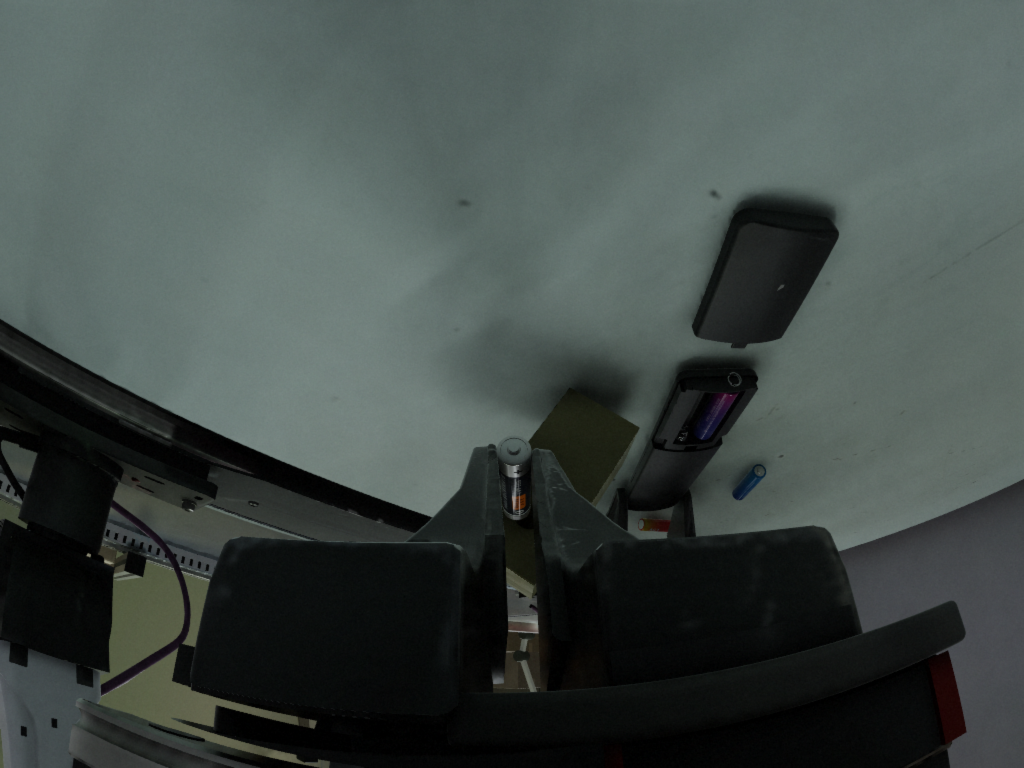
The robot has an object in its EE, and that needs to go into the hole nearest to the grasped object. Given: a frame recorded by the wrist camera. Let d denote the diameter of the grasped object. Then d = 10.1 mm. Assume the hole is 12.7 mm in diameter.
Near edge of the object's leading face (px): (516, 520)
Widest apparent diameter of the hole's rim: 34 px
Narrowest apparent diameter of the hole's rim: 32 px
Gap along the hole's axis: 6.9 mm
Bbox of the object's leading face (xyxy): [502, 495, 530, 520]

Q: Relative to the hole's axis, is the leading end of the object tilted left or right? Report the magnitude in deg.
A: Right, 1°

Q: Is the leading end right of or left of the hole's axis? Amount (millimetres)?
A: Left, 5.0 mm

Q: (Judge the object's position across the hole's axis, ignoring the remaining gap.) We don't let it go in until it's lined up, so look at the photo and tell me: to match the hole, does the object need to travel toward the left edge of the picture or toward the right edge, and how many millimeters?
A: Toward the right edge, 5.0 mm
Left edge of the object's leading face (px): (502, 507)
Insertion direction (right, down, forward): [0.01, 0.55, 0.84]
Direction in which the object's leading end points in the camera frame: [0.03, 0.61, 0.79]
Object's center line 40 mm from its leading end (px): (514, 453)
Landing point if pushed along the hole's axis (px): (516, 513)
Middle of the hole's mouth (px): (530, 513)

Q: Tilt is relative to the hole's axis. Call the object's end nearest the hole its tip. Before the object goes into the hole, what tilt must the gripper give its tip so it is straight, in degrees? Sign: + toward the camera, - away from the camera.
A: -5°

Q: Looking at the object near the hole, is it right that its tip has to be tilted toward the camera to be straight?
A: No
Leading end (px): (516, 508)
